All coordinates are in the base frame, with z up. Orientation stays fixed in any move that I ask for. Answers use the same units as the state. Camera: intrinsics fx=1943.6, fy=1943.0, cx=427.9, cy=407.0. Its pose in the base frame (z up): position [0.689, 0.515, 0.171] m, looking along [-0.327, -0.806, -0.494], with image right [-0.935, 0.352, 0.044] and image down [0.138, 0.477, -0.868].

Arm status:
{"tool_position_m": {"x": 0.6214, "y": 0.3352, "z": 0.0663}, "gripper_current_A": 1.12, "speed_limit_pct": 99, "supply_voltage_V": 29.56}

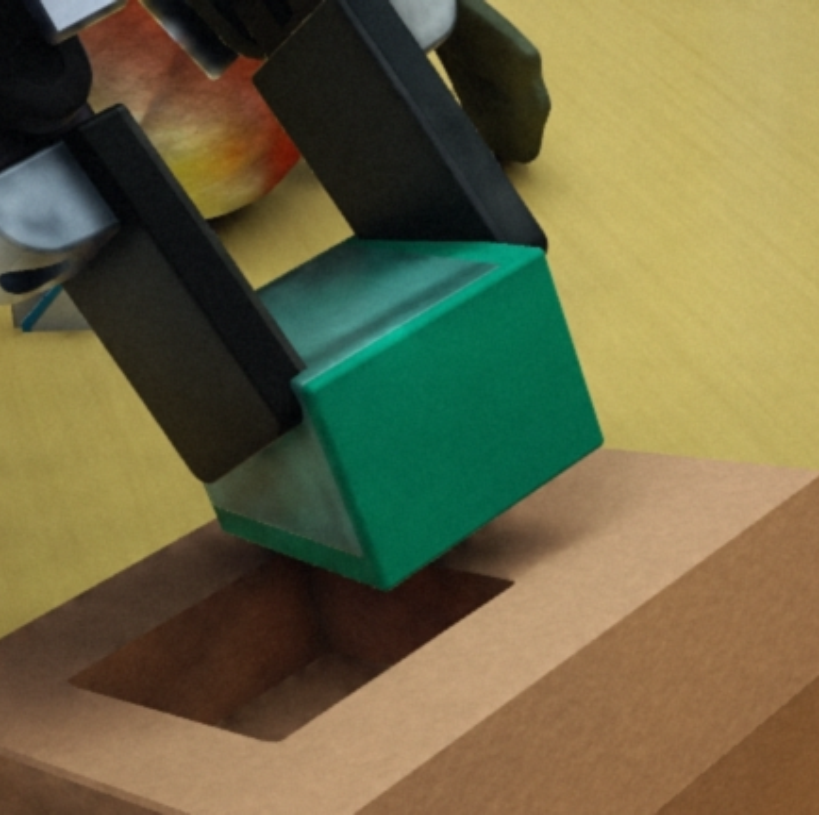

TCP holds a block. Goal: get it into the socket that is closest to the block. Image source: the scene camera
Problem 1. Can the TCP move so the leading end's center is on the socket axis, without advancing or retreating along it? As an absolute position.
{"x": 0.6409, "y": 0.3435, "z": 0.0646}
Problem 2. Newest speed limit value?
99%
